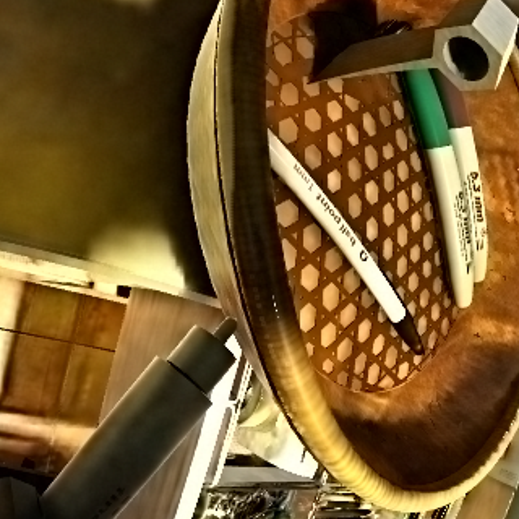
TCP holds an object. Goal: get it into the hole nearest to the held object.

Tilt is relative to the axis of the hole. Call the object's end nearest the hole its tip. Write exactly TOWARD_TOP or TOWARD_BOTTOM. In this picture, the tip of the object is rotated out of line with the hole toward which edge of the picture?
TOWARD_TOP

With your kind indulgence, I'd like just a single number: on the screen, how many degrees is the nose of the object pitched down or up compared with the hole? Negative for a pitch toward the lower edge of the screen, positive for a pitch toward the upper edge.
+5°

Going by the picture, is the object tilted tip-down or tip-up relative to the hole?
tip-up

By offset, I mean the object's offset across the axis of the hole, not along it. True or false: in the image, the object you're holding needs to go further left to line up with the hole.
False
